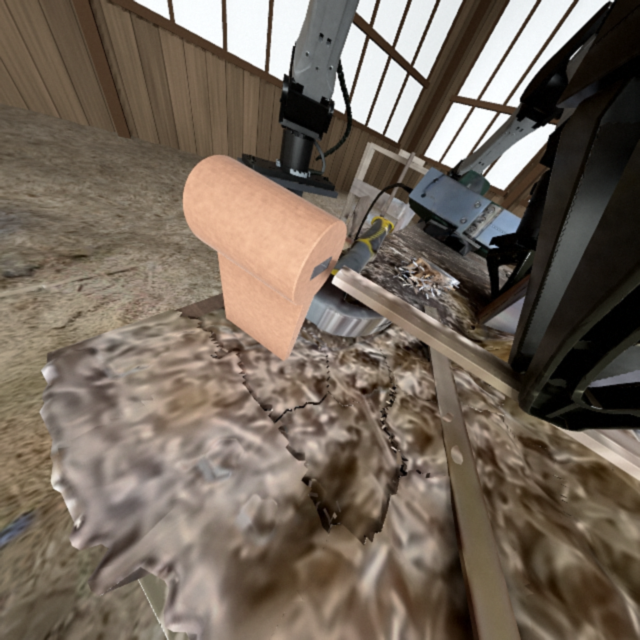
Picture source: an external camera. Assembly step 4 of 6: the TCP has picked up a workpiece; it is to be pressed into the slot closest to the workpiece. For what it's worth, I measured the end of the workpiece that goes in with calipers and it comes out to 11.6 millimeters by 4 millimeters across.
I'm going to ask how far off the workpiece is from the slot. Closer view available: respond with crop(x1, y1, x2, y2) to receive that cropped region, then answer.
crop(280, 210, 430, 360)
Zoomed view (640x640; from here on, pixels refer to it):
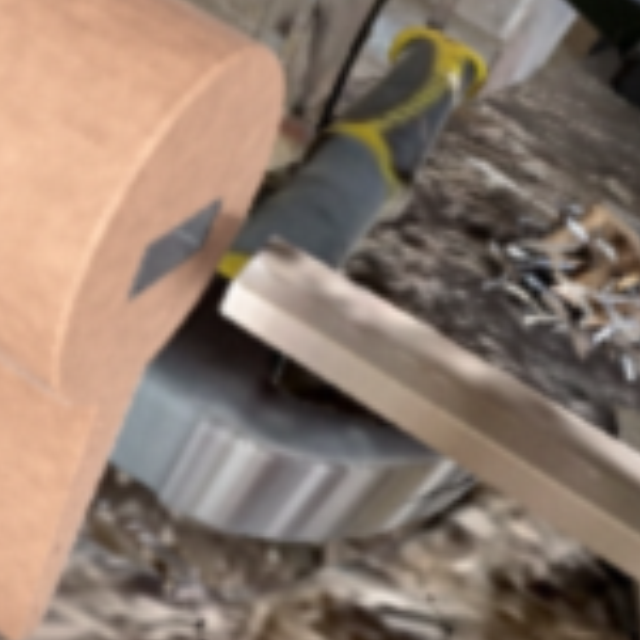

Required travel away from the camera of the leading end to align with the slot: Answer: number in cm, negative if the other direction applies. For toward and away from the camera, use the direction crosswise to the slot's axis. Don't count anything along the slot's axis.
0.08

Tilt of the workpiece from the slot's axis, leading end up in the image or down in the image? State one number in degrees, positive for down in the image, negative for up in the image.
0

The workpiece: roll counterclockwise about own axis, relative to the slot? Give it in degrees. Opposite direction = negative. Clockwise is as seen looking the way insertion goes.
1
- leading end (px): (243, 269)
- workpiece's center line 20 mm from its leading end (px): (426, 382)
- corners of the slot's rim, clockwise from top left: (151, 246), (216, 204), (198, 248), (135, 293)
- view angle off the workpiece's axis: 79°
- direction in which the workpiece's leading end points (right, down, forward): [-0.82, -0.55, 0.13]

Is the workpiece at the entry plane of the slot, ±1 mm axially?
no
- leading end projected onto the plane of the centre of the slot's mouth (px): (183, 232)
